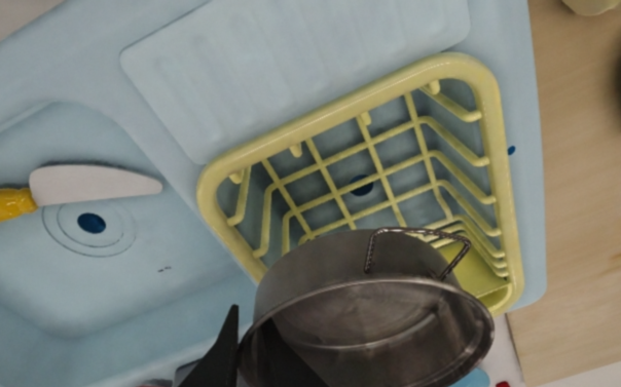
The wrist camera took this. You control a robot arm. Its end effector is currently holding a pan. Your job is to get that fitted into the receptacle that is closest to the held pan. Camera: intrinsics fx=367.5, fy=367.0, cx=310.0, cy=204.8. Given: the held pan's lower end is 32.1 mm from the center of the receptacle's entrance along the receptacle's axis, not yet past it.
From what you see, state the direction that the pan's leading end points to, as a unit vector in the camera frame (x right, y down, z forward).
[-0.06, -0.64, 0.77]
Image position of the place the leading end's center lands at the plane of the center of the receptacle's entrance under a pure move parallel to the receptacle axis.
(341, 248)
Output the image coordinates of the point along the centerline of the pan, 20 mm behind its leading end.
(360, 335)
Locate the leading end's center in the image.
(353, 296)
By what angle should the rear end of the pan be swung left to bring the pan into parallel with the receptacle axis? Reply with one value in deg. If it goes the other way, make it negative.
-2.7
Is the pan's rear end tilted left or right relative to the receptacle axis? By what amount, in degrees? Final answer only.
2.7° left
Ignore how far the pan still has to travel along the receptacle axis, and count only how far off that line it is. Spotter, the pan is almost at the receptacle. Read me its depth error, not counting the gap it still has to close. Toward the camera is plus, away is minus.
+16.2 mm
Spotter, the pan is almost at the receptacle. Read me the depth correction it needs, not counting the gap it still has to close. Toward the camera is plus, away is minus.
-16.2 mm
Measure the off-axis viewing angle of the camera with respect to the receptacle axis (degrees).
46.9
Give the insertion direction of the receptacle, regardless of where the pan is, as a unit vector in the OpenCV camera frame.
[-0.09, -0.58, 0.81]
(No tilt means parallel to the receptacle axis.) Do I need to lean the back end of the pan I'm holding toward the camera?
Yes.
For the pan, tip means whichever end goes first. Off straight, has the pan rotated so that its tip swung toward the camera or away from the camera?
Toward the camera
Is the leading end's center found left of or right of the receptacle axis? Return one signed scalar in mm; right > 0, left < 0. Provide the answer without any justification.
-21.2
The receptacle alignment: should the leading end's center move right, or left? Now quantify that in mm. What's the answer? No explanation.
21.2 mm right
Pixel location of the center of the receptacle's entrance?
(386, 258)
